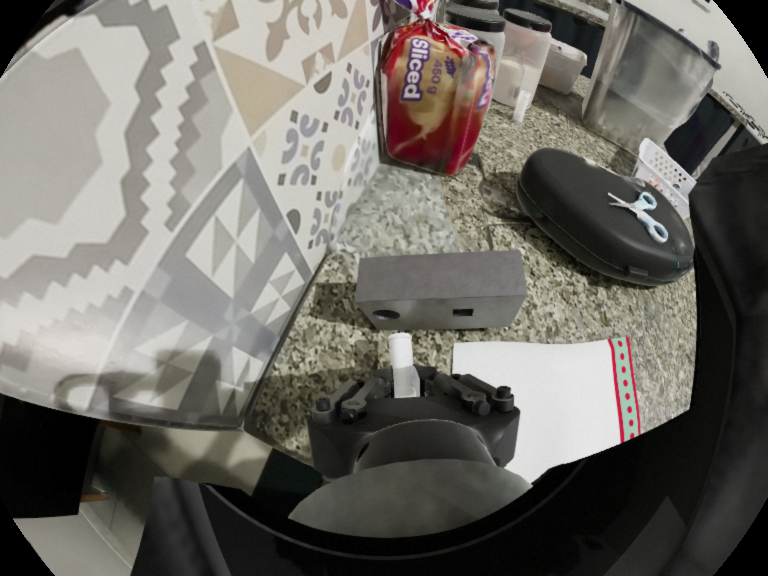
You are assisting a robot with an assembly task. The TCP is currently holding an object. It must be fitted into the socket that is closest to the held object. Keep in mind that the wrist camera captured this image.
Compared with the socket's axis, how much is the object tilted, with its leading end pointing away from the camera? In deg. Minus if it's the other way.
1.5

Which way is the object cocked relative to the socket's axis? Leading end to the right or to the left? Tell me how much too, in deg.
6.5° left

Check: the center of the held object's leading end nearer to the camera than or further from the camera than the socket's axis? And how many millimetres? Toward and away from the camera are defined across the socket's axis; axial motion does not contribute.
Hard to tell from this view: somewhere between 6.0 mm nearer and 4.0 mm further. I'd look again from closer, or from another side.

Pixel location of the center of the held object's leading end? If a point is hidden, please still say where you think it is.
[399, 336]

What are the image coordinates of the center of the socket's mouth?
[386, 314]

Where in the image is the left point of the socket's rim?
[371, 314]

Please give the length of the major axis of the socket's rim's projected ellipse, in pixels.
29

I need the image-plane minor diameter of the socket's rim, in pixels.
10

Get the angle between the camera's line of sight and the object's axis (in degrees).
72.9

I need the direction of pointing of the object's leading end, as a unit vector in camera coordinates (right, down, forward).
[-0.06, -0.89, 0.45]

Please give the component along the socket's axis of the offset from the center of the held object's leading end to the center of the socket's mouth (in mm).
16.4

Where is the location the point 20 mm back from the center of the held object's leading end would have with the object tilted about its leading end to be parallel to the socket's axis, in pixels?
[398, 360]

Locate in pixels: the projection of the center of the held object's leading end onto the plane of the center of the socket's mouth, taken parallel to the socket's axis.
[400, 316]
